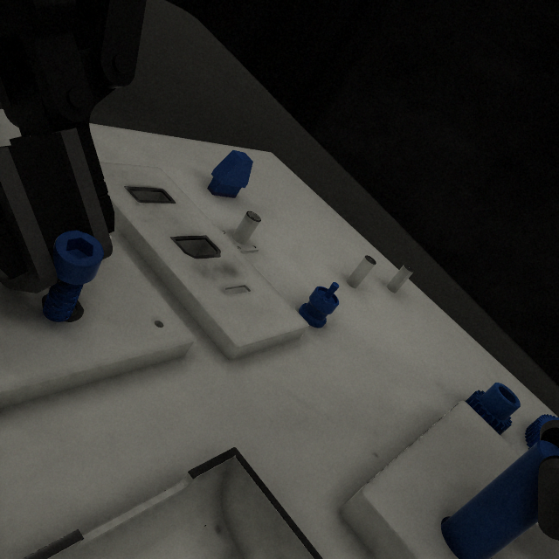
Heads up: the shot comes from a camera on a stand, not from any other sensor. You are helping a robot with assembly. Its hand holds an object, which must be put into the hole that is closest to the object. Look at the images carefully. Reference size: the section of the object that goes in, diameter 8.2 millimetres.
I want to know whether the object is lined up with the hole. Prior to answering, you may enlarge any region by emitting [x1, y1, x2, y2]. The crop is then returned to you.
[0, 210, 130, 340]
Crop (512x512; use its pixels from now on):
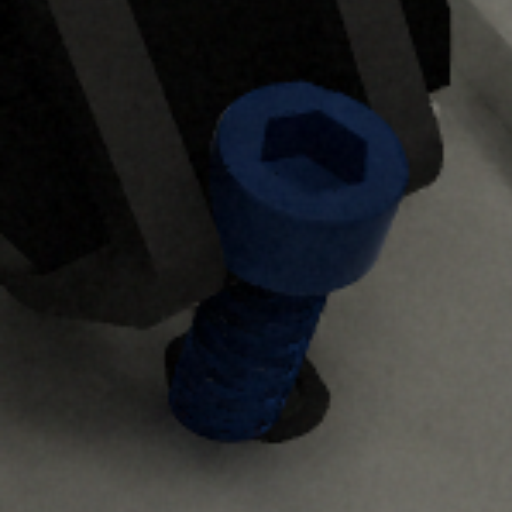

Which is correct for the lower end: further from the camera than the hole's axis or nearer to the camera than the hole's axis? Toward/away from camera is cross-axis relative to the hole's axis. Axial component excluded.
Nearer

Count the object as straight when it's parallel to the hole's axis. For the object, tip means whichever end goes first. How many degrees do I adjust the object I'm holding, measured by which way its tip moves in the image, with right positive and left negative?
-3°

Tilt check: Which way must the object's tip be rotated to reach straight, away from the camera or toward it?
The tip must be rotated 12° toward the camera.

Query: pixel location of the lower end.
(225, 400)

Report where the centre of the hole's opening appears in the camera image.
(247, 381)

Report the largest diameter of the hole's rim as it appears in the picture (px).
120 px

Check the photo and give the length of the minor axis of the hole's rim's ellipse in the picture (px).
72 px

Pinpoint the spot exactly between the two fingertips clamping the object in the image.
(198, 149)

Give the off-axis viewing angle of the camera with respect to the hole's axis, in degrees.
51°
